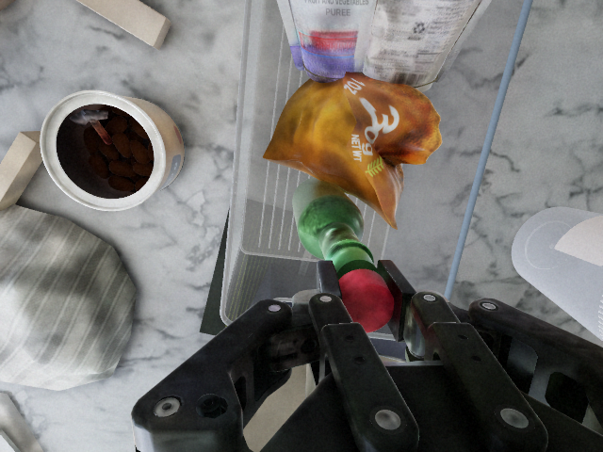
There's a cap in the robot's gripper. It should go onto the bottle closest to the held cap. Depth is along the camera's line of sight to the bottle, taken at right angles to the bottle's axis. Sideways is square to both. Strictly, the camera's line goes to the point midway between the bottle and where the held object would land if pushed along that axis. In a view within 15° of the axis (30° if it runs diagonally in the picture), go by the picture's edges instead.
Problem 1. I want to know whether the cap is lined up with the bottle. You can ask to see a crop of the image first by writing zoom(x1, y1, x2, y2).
zoom(300, 240, 400, 340)
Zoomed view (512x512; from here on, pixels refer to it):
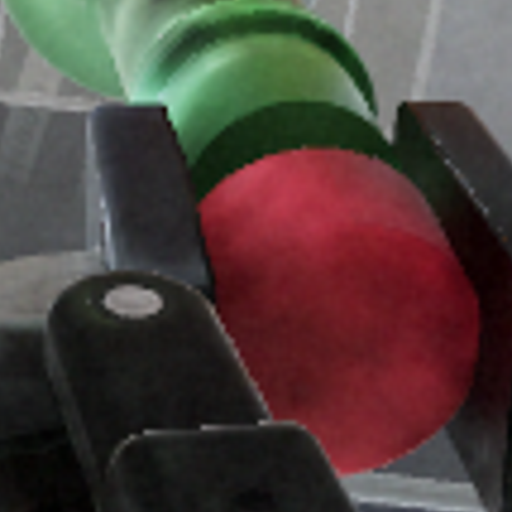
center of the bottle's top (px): [294, 207]
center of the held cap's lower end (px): [305, 269]
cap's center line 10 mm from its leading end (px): [331, 334]
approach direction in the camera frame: [-0.07, -0.28, 0.96]
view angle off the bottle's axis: 28.2°
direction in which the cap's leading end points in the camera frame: [-0.06, -0.35, 0.93]
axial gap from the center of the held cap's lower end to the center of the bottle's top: 10 mm
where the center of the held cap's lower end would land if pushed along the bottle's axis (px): [280, 219]

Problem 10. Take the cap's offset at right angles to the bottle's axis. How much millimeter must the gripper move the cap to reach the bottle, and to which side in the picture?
2 mm to the right

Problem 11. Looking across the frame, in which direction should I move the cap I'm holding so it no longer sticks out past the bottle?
To the right.

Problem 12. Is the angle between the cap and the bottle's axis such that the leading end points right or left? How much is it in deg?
right, 2.4°

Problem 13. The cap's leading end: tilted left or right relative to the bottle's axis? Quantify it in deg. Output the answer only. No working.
right, 2.4°

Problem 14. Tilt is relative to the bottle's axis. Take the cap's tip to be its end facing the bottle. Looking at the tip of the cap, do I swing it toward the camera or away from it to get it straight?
Away

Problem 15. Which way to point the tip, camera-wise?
Away from the camera.

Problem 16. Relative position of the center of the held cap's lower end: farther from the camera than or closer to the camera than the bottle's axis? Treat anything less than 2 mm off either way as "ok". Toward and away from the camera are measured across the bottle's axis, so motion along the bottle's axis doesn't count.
ok

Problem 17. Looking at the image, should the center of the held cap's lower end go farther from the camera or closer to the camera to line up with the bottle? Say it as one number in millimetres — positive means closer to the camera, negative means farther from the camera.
1
